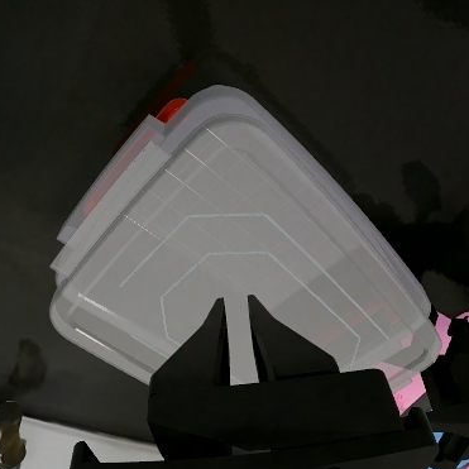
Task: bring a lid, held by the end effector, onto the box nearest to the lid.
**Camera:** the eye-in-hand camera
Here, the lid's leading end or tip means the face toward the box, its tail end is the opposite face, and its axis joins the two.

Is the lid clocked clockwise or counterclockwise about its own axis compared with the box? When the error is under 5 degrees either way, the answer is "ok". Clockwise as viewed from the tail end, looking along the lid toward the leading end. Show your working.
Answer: Across its leading end, its midline runs from [179, 391] to [375, 247]
Matched to the box, that would run from [181, 392] to [373, 245]
So it's rolled about 1° clockwise
Answer: ok
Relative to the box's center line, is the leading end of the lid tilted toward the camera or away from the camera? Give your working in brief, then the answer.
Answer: If it were straight, the lid would be seen about 47° from end-on
It's seen about 44° from end-on
Its tail end leans 47 - 44 = 3° toward the camera, so its leading end points away from the camera
Answer: away
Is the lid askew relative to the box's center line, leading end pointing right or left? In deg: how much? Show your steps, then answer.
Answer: Leading end at [265, 328]
10 mm back along its center line: [268, 341]
If it were straight, that would be at [268, 342]
The difference has a component of 0.2 px right
At about 1.91 px/mm, that's 0.2 / 1.91 = 0.1 mm
Its tail end leans asin(0.1 / 10) = 1° that way, so its leading end points left
Answer: left, 1 degree
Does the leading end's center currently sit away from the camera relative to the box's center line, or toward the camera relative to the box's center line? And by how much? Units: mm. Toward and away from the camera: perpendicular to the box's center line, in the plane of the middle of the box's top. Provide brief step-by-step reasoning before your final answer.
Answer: Leading end at [265, 328], box at [262, 302]
Gap along the axis ≈ 8.9 mm
Pushed straight on, it lands at [264, 317]
Its miss has a component of 15.0 px away from the camera
Scale that way ≈ 1.3 px/mm
Offset = 15.0 / 1.3 = 11.5 mm
Answer: away, 11.5 mm
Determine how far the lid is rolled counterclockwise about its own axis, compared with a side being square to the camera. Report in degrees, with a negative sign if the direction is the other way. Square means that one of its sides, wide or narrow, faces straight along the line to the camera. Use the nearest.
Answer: +34
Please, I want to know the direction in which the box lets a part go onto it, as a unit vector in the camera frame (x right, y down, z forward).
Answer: [-0.05, -0.72, 0.70]
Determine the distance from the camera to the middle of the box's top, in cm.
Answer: 21.1 cm
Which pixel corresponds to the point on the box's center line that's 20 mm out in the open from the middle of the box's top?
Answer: [266, 329]
